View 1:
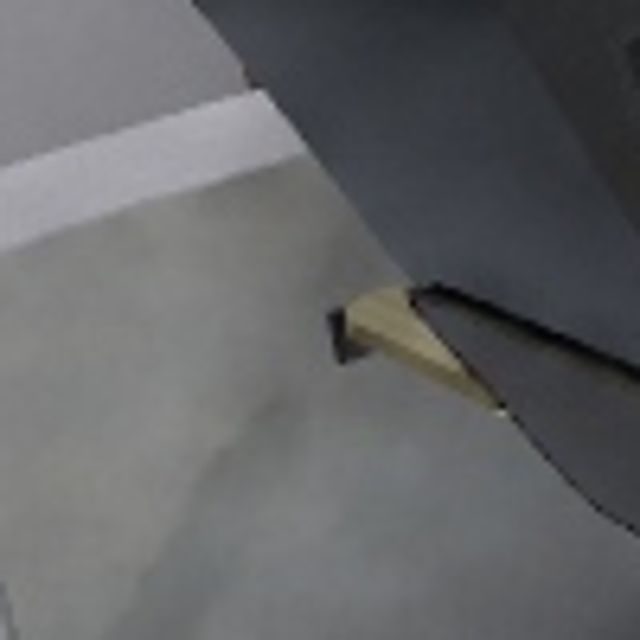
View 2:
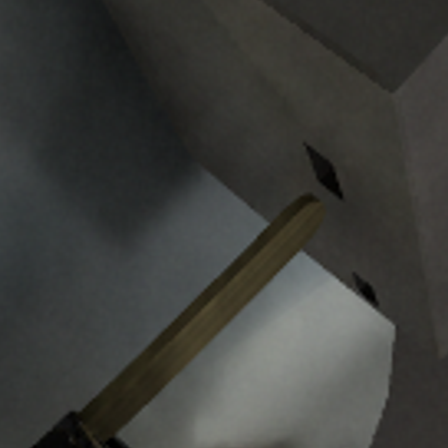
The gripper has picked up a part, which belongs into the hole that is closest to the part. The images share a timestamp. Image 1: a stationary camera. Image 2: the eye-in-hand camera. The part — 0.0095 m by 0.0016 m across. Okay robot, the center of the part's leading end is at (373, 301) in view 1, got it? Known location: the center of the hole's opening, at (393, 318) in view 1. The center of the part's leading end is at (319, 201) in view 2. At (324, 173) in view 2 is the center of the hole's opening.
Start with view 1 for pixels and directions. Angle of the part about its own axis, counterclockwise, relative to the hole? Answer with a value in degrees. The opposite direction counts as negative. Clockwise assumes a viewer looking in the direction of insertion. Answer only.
0.5
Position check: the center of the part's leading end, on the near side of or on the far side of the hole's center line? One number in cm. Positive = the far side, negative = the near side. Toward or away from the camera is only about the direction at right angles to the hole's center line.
-0.57
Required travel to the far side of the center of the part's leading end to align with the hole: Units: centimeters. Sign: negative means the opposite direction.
0.57
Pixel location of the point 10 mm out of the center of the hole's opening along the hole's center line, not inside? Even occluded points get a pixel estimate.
(456, 346)
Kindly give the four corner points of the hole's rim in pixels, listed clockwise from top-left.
(327, 312), (448, 272), (456, 324), (337, 366)
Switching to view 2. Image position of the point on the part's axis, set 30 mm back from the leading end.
(155, 368)
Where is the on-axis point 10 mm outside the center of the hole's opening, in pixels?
(274, 226)
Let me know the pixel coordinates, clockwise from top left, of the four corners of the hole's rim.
(303, 141), (332, 163), (344, 202), (318, 181)
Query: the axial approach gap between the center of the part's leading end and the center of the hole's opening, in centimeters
0.44 cm
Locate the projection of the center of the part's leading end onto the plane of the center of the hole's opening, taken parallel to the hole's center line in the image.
(342, 177)
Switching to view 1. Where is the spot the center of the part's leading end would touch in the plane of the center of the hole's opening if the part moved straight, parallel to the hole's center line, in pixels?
(347, 290)
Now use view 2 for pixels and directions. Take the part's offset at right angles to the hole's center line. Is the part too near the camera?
Yes
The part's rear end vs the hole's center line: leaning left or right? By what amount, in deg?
Left, 0.5°
